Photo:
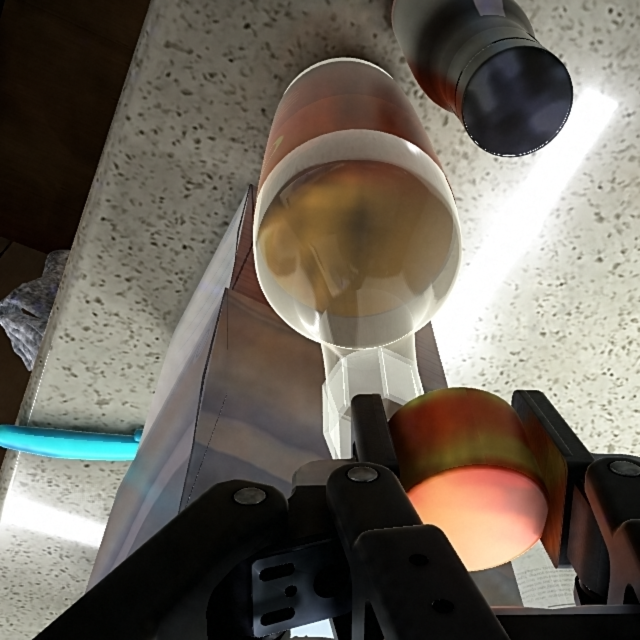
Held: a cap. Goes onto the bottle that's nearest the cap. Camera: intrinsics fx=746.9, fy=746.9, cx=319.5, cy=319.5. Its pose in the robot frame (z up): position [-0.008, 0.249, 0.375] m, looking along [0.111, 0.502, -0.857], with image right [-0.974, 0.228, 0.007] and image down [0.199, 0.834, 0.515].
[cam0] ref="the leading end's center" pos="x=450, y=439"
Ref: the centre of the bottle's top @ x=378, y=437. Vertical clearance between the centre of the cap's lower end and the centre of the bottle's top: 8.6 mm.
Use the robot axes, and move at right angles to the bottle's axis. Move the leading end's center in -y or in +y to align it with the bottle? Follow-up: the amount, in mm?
3.1 mm +y

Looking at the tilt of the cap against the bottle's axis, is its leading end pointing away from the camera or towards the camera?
Towards

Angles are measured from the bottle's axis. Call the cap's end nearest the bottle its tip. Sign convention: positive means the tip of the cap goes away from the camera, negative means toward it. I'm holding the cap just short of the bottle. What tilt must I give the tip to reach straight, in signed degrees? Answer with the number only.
4

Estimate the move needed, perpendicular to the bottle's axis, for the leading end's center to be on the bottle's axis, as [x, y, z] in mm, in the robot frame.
[15.8, 3.1, 0.0]

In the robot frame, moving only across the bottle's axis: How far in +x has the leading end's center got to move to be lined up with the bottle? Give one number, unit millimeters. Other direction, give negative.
15.8

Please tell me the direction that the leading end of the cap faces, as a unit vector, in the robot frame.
[-0.01, -0.07, -1.00]

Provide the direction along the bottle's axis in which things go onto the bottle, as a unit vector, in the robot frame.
[0.00, 0.00, -1.00]

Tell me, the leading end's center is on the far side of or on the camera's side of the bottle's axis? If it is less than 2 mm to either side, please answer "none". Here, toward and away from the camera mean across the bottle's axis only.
Camera's side

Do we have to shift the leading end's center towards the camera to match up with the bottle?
No

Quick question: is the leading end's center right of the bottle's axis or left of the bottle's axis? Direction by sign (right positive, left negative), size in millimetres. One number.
15.7

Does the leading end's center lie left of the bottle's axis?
No

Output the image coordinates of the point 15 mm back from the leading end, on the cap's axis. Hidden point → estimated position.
x=463, y=492

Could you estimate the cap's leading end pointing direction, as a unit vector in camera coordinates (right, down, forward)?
[-0.02, -0.57, 0.82]

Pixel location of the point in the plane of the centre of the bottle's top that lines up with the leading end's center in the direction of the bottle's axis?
x=444, y=414
